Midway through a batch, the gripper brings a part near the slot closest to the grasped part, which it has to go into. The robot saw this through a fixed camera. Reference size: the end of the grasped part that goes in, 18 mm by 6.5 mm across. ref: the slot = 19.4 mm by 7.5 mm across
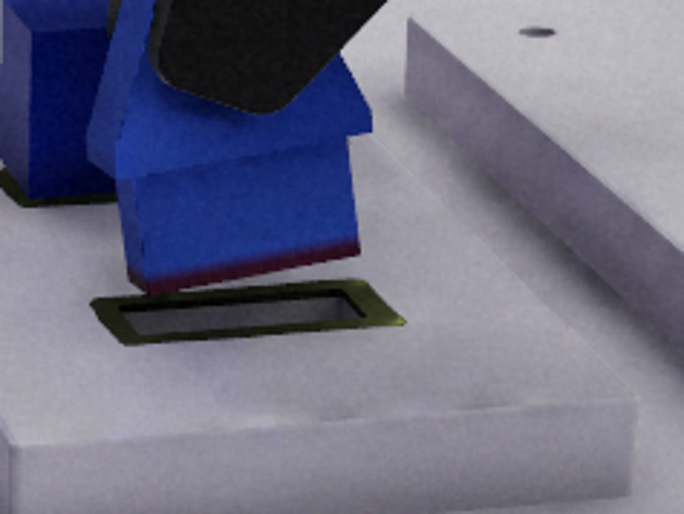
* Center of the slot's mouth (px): (241, 311)
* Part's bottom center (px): (243, 268)
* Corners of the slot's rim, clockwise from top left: (114, 304), (342, 287), (370, 317), (137, 335)
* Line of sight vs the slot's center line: 70.3°
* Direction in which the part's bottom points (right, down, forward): [0.13, 0.96, 0.26]
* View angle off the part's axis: 76.2°
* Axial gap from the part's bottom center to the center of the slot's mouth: 4.3 mm
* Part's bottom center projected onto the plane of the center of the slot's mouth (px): (242, 318)
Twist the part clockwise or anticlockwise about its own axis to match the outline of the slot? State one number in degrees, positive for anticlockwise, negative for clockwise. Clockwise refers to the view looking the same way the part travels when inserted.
-2.5
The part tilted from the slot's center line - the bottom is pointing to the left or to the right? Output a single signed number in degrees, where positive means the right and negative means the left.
8.0
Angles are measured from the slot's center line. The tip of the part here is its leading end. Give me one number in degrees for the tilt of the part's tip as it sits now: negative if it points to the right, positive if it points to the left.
-8.0°
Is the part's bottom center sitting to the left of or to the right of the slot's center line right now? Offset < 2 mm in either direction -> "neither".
neither
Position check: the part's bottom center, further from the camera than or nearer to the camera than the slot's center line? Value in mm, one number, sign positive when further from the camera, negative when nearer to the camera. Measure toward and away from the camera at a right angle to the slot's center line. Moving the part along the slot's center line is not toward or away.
-1.8
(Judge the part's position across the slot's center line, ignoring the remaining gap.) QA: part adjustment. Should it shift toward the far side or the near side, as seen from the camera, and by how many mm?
Far side, 1.8 mm
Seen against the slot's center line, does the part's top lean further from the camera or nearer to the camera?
Further
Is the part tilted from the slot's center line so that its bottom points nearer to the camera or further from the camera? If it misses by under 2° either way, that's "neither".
Nearer
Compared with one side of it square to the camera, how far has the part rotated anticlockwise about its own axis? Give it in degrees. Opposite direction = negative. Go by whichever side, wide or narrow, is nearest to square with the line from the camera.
16.4
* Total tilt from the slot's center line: 9.5°
